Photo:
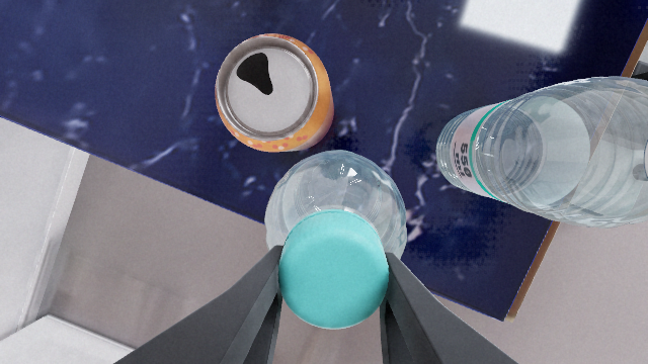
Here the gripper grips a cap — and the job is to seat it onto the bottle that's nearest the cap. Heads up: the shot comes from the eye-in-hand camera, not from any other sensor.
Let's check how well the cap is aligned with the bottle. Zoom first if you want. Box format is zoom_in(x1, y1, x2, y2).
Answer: zoom_in(210, 160, 400, 350)
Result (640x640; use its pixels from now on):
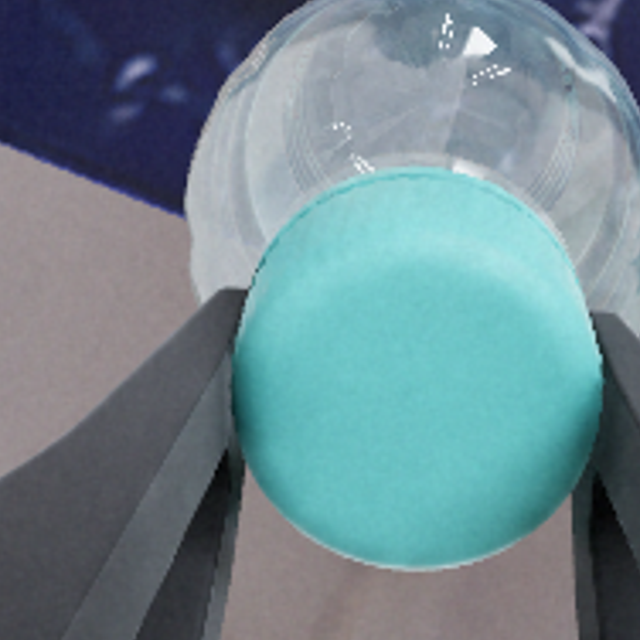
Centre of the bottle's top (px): (415, 321)
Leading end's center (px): (414, 327)
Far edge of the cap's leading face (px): (401, 481)
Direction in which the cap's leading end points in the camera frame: [0.02, -0.20, 0.98]
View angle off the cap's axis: 23 degrees
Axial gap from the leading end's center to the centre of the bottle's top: 0.19 cm
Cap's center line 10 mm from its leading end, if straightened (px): (411, 362)
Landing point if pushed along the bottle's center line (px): (415, 321)
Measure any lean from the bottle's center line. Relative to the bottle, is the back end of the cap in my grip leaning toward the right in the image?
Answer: Yes
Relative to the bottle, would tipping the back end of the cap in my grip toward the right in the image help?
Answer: No
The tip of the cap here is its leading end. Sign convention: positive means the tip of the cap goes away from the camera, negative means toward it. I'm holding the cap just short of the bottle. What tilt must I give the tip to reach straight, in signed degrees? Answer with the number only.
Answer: 6
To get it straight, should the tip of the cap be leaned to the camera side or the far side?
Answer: Lean it 6° to the far side.
